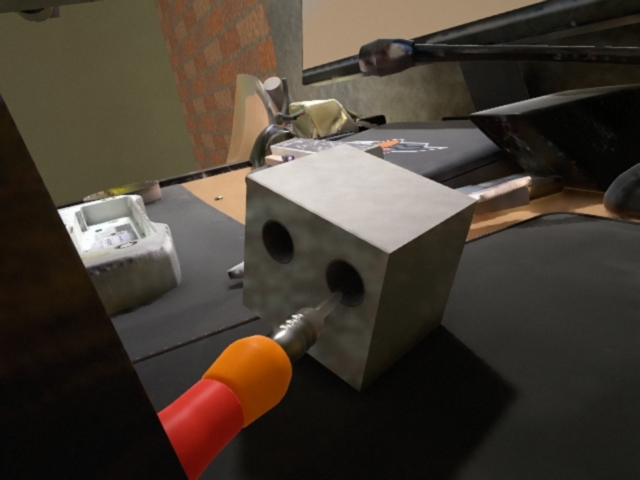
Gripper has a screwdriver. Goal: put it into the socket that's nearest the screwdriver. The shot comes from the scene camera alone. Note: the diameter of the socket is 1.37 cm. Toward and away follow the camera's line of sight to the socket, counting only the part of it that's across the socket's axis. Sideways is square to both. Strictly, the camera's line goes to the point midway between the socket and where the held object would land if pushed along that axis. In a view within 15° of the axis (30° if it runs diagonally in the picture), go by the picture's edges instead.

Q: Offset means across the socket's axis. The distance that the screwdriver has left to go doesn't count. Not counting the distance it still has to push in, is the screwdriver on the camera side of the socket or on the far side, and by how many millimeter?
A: On the far side, 1 mm.
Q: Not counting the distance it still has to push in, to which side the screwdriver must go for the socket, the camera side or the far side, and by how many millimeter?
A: To the camera side, 1 mm.
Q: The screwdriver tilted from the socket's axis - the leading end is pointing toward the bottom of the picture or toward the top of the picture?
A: Up
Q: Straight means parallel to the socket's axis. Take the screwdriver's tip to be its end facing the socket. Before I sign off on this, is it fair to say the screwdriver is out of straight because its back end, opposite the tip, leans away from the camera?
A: No
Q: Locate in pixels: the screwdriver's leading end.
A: (341, 292)
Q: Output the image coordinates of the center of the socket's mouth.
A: (344, 283)
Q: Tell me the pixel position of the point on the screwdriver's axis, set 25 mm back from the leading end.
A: (293, 336)
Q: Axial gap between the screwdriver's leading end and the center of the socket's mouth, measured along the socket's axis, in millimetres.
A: 2 mm
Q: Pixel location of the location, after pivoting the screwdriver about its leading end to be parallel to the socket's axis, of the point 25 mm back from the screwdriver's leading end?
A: (278, 331)
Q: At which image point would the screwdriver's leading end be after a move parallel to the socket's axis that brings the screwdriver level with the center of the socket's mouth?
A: (345, 290)
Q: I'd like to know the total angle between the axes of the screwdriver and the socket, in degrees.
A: 11°
